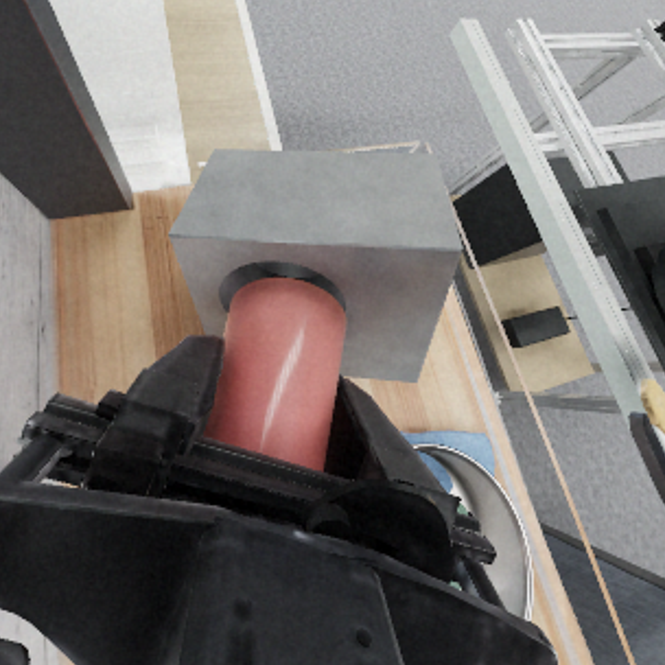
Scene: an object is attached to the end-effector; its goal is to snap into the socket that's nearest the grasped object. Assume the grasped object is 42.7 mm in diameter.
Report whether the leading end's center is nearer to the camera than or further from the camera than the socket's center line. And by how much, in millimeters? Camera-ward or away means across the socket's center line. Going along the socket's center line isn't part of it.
Further, 4.6 mm
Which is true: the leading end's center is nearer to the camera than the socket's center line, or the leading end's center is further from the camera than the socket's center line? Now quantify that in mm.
Further, 4.6 mm
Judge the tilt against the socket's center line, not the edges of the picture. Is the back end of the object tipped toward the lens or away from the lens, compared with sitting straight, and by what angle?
Toward the lens, 4°
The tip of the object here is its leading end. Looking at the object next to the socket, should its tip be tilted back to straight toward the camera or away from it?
Its tip should be tilted back toward the camera.
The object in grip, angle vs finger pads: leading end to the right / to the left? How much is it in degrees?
0°
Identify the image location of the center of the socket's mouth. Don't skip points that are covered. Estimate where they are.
[281, 304]
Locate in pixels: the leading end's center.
[287, 318]
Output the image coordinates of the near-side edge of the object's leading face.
[295, 278]
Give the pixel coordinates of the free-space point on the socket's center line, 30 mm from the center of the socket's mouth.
[267, 386]
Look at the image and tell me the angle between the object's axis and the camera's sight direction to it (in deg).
53°
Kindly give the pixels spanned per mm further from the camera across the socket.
1.6
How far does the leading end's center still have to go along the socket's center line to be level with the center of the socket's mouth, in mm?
2.1 mm
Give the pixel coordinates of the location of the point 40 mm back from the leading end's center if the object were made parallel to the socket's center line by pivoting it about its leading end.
[268, 436]
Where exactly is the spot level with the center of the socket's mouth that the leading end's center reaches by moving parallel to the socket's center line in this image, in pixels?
[288, 313]
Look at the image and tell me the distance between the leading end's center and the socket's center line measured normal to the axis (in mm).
5.5 mm
